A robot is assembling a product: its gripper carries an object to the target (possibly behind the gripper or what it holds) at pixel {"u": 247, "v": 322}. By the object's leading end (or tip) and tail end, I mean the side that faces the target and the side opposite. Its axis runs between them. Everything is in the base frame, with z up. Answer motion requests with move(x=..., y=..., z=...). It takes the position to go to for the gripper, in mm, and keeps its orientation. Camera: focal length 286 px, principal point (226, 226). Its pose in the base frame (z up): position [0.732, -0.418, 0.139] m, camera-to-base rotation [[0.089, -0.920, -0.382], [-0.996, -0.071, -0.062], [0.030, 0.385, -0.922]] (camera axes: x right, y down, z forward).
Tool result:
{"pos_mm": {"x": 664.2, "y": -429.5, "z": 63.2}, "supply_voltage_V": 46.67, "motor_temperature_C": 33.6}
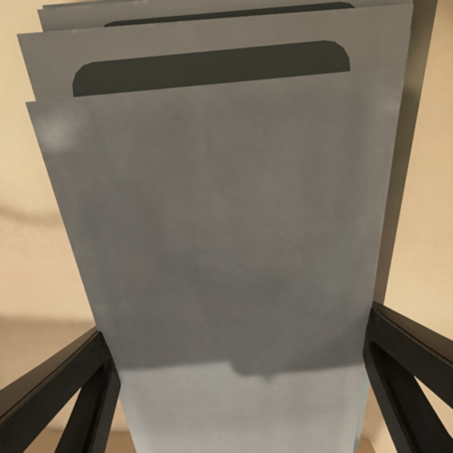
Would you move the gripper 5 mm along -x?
move(x=659.2, y=-429.5, z=63.2)
